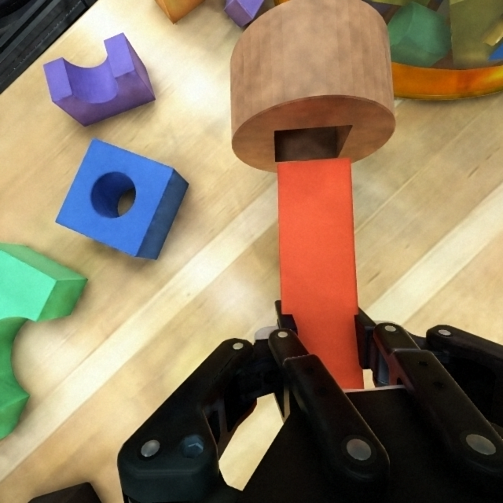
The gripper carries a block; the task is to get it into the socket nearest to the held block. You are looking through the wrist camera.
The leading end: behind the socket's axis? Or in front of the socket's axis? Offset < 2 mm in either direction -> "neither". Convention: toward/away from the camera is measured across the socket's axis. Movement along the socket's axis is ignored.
neither
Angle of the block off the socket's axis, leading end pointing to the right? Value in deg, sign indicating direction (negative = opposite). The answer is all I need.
0
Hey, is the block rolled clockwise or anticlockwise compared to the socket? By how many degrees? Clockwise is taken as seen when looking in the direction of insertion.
Anticlockwise, 1 degree
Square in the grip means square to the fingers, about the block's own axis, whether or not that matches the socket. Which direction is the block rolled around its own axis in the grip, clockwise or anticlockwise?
Anticlockwise
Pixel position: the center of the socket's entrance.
[309, 145]
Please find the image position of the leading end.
[310, 173]
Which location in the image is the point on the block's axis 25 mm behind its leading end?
[312, 216]
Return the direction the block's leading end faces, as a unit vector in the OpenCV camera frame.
[-0.02, -1.00, 0.09]
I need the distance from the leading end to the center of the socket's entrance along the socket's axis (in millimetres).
15.8 mm
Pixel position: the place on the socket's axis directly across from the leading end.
[310, 172]
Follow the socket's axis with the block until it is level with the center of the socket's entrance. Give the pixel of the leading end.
[309, 146]
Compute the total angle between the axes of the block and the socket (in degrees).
0 degrees
